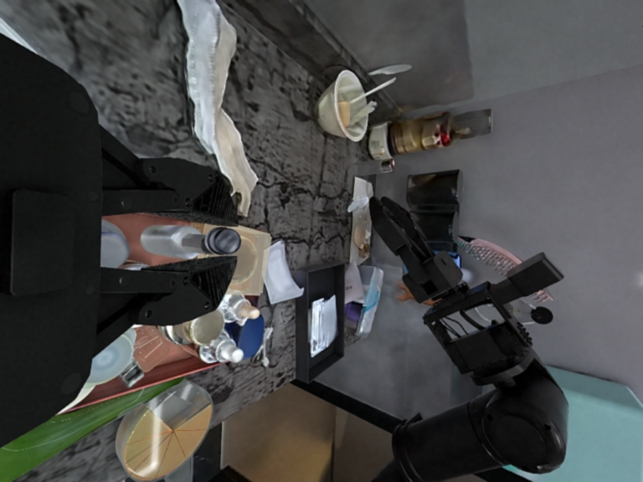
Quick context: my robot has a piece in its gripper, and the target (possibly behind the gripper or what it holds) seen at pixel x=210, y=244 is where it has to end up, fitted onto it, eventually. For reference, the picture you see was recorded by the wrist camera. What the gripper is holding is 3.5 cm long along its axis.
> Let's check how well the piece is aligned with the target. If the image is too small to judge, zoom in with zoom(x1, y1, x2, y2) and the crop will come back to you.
zoom(170, 170, 270, 270)
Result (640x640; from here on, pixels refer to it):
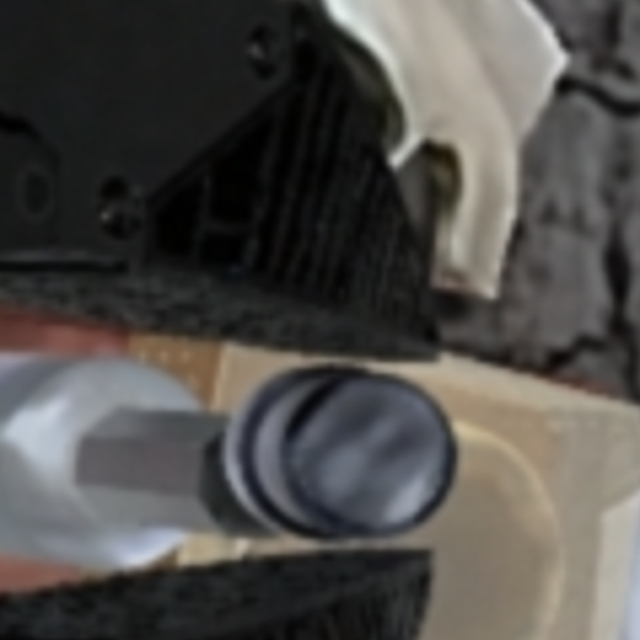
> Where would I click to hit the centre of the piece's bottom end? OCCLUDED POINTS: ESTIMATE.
(317, 451)
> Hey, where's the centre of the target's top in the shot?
(259, 478)
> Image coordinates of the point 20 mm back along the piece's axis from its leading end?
(347, 454)
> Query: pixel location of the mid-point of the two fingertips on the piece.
(398, 455)
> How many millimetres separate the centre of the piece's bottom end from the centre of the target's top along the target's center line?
8.2 mm
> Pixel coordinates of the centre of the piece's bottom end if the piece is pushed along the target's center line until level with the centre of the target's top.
(279, 448)
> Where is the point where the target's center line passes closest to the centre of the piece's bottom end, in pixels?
(296, 481)
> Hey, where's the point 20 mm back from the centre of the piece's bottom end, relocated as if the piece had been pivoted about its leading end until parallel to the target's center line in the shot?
(416, 459)
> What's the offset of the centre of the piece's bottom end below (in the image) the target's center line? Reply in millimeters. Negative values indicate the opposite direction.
-3.9
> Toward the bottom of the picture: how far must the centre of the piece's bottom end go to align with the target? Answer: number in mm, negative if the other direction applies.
+3.9
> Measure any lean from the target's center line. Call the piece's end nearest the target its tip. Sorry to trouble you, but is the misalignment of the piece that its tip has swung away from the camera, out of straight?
Yes
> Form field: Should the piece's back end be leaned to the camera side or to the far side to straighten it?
The back end should be leaned 23° to the far side.
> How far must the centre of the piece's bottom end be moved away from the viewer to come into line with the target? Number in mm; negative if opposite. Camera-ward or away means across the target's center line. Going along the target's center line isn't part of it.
-2.3
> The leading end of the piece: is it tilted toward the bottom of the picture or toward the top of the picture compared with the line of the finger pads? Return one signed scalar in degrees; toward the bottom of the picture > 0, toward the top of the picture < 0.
0
